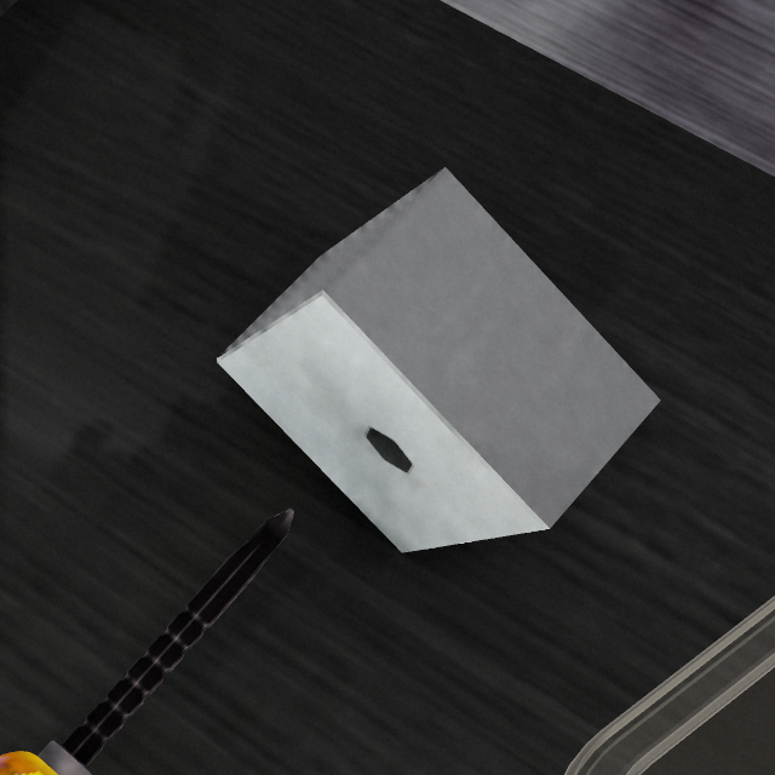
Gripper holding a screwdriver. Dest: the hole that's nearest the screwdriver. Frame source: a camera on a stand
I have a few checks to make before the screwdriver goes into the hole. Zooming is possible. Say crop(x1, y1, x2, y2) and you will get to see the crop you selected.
crop(160, 320, 490, 650)
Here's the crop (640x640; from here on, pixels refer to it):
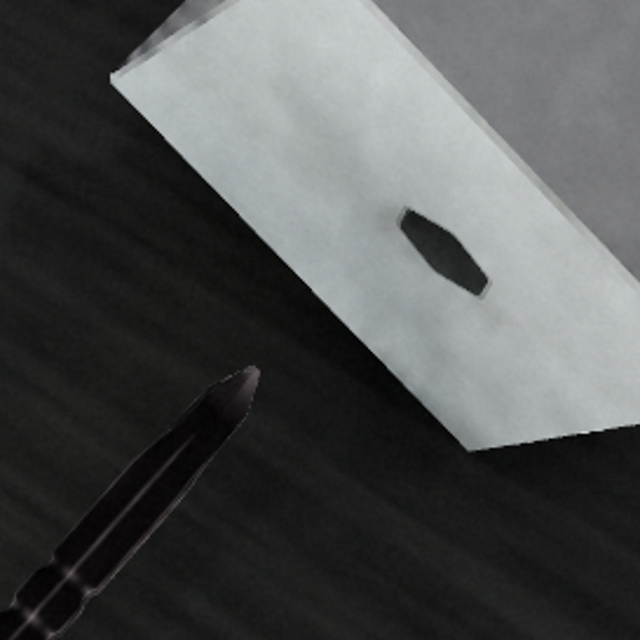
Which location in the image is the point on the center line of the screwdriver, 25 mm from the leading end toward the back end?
[74, 573]
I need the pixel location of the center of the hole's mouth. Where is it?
[443, 252]
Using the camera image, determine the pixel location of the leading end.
[256, 368]
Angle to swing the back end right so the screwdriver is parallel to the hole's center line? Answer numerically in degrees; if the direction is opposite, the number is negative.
-1.7
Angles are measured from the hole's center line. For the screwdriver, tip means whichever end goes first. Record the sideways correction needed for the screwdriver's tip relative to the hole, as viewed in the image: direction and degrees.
Right, 1.7°
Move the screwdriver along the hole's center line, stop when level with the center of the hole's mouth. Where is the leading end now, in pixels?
[415, 199]
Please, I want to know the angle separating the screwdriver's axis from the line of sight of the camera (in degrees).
78.6°
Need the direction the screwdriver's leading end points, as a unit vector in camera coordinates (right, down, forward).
[0.64, -0.72, 0.28]
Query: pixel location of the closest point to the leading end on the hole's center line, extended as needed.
[287, 420]
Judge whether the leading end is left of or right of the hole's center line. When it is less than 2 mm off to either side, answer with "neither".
left
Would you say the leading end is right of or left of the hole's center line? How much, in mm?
left, 5 mm
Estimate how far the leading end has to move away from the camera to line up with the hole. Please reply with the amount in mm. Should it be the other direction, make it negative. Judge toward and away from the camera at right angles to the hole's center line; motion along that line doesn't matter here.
+6
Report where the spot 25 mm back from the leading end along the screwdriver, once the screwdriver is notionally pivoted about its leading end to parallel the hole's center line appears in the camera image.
[70, 566]
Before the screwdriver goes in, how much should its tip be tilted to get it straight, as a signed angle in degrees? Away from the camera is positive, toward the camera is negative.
+3.7°
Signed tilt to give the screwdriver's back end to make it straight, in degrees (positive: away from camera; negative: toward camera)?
-3.7°
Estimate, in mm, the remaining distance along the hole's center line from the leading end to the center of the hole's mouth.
23 mm
